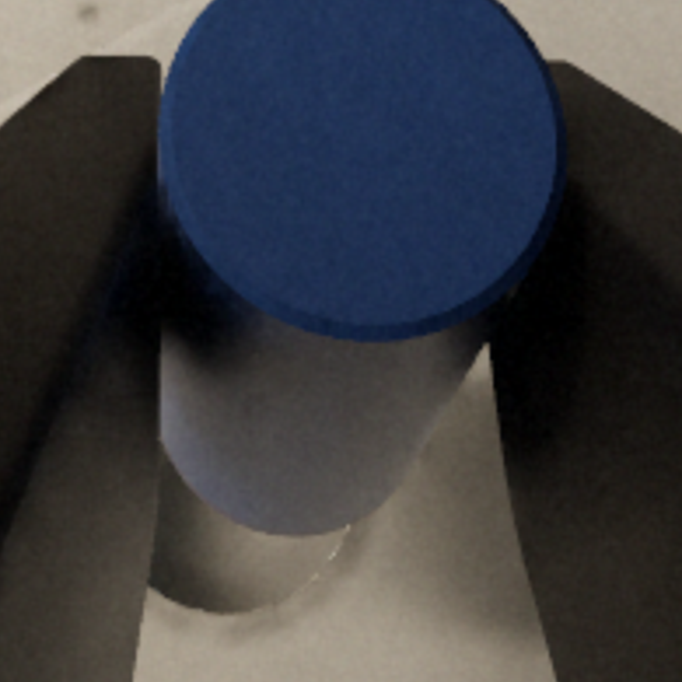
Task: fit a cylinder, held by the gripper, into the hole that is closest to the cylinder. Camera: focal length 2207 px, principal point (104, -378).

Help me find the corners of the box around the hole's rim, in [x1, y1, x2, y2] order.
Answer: [100, 345, 352, 610]

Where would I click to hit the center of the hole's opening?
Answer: (226, 474)

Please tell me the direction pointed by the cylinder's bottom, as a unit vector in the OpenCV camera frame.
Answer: [0.01, 0.51, 0.86]

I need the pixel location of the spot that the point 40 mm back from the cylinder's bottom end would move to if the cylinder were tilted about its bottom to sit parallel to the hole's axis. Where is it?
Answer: (249, 152)

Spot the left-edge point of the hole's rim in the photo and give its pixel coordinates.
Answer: (98, 477)

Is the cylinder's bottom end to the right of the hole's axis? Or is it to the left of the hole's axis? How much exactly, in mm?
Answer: Right, 5 mm

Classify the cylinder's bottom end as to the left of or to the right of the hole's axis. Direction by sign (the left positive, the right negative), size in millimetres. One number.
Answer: -5

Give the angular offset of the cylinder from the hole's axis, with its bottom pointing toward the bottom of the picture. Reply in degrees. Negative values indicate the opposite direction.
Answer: -3

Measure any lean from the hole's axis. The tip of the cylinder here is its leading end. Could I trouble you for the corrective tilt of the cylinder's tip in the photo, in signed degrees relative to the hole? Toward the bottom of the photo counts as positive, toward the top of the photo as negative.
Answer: +3°

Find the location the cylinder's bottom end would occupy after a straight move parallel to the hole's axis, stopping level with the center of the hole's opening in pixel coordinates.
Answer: (302, 468)

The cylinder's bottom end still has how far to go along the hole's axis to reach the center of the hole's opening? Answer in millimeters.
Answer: Unclear when looking along the axis: roughly 13 to 30 mm. A side view would settle it.

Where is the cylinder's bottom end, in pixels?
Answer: (289, 391)

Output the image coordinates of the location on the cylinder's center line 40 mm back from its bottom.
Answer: (345, 195)
